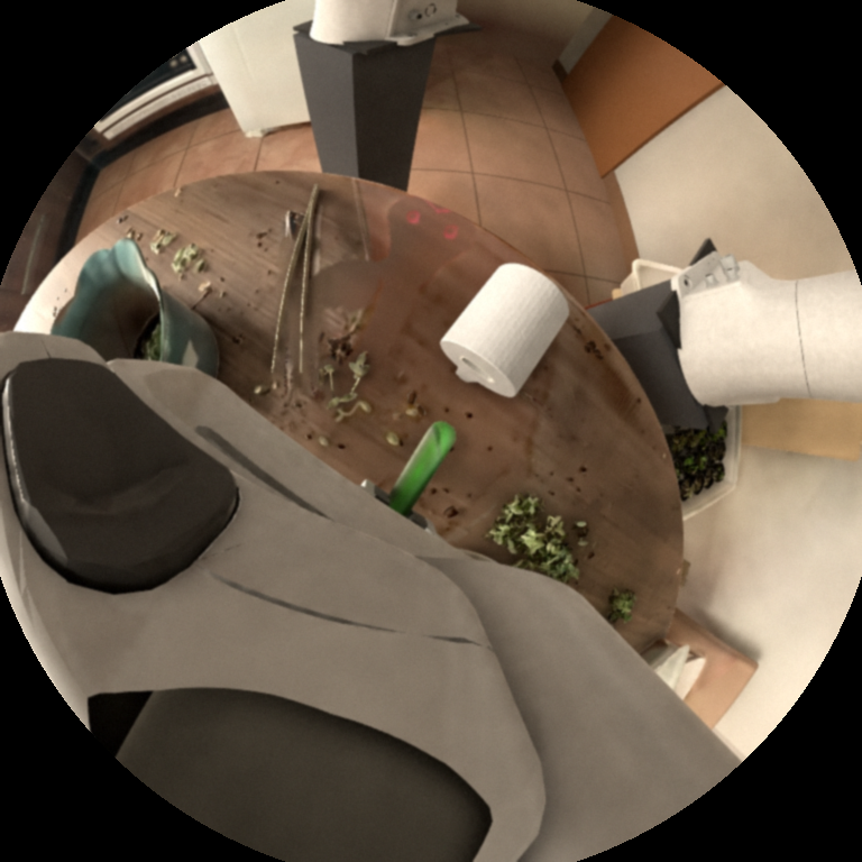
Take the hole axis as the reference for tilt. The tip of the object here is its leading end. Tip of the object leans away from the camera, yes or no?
Yes

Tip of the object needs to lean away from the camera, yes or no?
No

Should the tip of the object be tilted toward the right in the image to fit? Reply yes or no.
yes

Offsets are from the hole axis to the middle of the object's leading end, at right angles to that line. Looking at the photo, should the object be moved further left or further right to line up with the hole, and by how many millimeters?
Further left, 5.0 mm

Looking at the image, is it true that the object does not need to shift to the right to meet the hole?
Yes

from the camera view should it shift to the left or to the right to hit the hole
to the left
